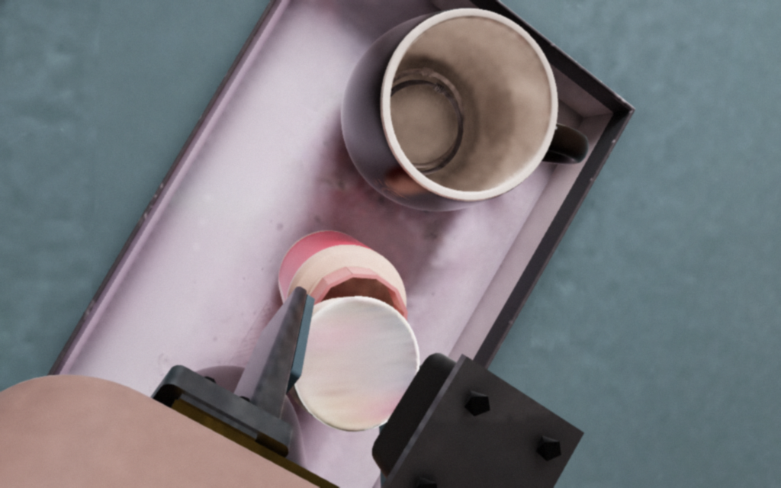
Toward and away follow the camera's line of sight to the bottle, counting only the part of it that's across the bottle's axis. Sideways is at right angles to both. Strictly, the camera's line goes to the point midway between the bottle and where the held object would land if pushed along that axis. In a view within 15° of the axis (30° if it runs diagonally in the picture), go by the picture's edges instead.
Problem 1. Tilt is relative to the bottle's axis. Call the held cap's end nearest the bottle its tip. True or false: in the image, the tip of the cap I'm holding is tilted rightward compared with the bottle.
False
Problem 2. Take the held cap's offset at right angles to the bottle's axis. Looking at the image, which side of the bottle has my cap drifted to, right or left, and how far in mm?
Left, 11.7 mm
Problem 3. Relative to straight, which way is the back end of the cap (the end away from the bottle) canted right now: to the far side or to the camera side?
Camera side
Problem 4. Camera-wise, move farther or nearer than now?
Nearer
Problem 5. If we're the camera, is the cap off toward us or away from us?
away from us
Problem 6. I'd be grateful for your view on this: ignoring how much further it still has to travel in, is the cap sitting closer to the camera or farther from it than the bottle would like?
farther
